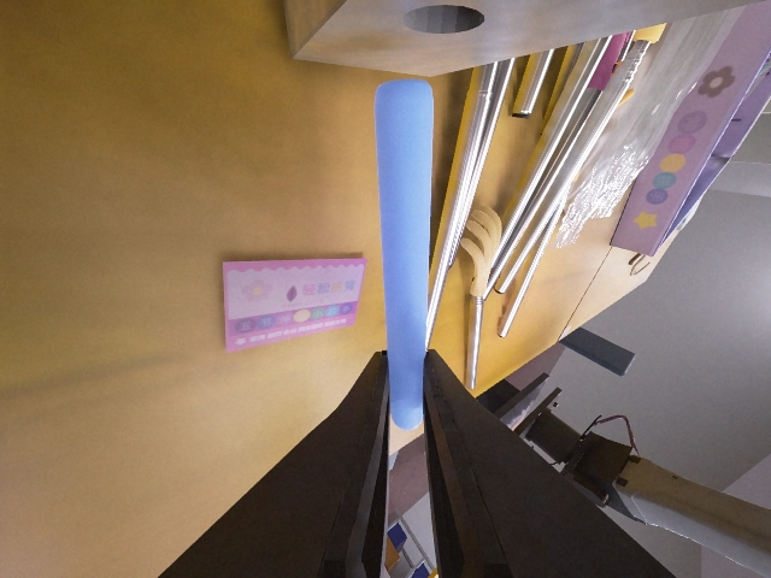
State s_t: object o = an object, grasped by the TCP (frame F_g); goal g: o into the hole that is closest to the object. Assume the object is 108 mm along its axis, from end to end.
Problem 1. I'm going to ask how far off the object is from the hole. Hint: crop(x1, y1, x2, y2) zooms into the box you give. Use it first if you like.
crop(170, 0, 600, 430)
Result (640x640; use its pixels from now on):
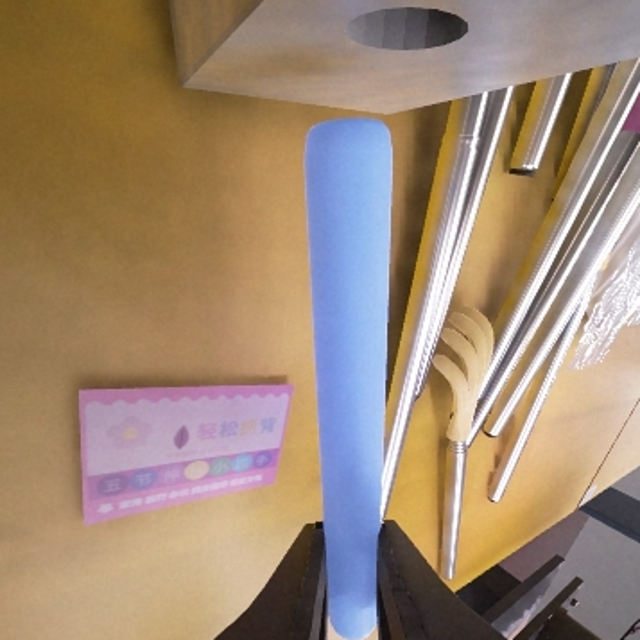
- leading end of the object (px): (347, 127)
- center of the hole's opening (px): (405, 31)
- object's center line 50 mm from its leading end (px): (350, 438)
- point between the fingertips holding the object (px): (350, 541)
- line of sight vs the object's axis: 79 deg
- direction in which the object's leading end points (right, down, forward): [-0.05, -0.89, -0.46]
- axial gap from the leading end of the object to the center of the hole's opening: 7.7 mm
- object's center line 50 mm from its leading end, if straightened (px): (331, 429)
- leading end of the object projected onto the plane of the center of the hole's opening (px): (351, 51)
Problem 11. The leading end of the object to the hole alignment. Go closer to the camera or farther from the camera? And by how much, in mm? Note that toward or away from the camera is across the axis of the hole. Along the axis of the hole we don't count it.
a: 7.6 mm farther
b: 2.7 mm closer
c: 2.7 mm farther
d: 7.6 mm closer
d
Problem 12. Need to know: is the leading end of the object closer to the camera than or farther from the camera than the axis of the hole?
farther
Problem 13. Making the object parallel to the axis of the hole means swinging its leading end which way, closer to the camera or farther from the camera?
closer
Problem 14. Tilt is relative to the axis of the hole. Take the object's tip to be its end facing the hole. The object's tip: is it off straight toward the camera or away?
Away, by 4°.
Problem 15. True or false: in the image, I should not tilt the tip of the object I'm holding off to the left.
True
